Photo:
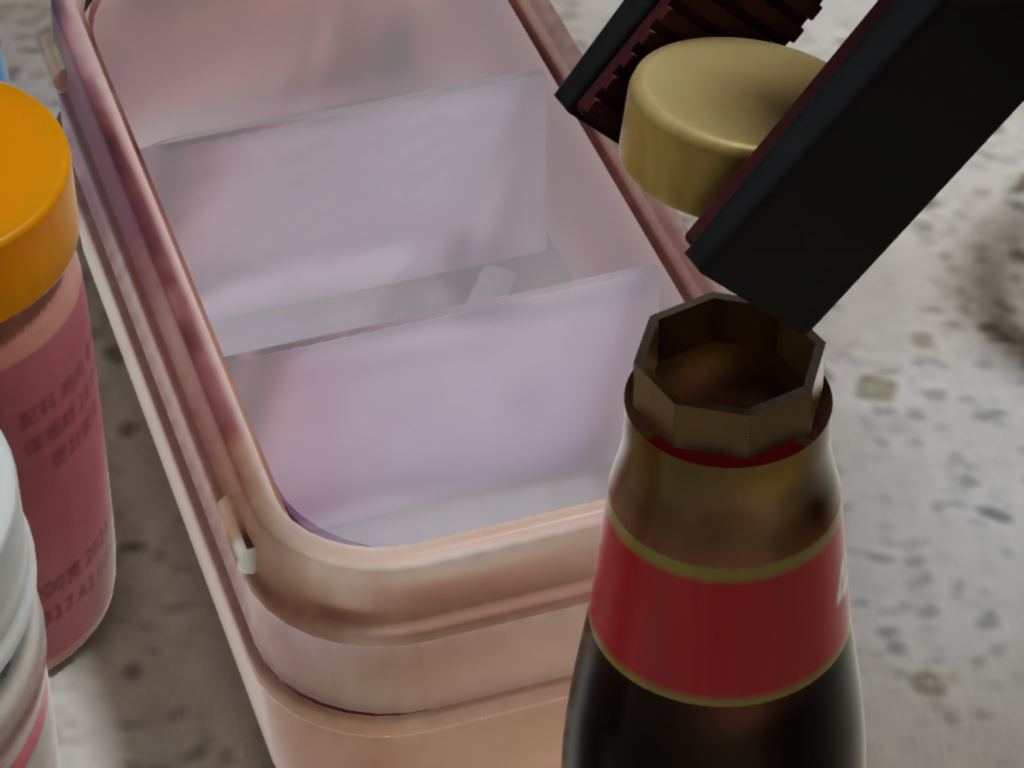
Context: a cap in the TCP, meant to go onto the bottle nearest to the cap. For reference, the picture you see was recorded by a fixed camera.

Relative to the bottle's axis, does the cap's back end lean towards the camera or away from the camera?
Away
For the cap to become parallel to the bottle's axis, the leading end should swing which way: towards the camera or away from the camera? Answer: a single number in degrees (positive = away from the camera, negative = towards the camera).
+7.4
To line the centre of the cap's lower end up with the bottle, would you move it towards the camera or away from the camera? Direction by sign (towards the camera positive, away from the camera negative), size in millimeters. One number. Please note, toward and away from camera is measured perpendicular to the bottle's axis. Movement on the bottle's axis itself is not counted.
-0.3
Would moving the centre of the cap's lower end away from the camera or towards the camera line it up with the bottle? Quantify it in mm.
0.3 mm away
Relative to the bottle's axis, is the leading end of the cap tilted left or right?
Left
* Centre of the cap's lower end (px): (738, 166)
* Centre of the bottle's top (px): (730, 352)
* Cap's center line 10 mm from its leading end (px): (749, 103)
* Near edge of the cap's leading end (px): (737, 228)
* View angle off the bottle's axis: 50.0°
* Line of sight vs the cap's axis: 60.9°
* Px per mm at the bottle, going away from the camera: 4.4
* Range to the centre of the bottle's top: 47.6 cm
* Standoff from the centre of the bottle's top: 33.7 mm
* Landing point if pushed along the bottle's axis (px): (730, 353)
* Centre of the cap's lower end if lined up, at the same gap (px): (737, 165)
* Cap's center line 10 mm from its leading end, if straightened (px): (740, 107)
